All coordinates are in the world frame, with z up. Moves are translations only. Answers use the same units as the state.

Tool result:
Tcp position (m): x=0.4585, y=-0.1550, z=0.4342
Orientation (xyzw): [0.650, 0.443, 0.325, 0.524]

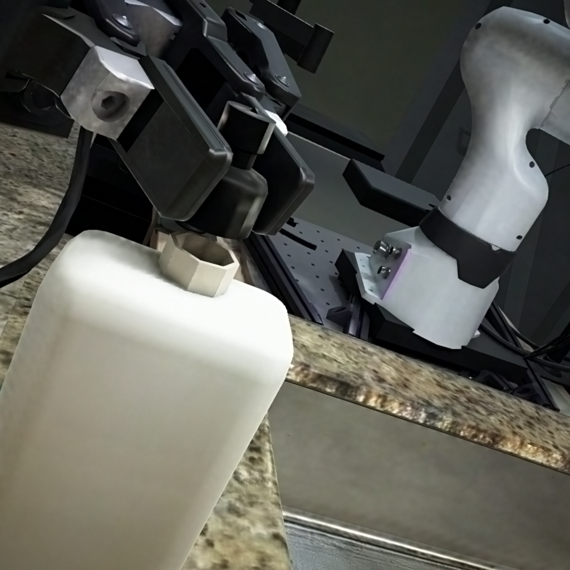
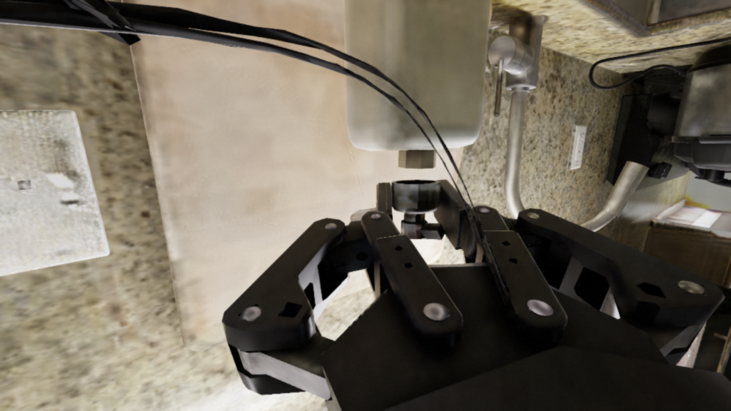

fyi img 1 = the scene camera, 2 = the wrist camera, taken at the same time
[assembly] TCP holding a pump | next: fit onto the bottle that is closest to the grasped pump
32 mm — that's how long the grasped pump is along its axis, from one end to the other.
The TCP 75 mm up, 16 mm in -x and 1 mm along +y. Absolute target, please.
x=0.4425, y=-0.1540, z=0.5092
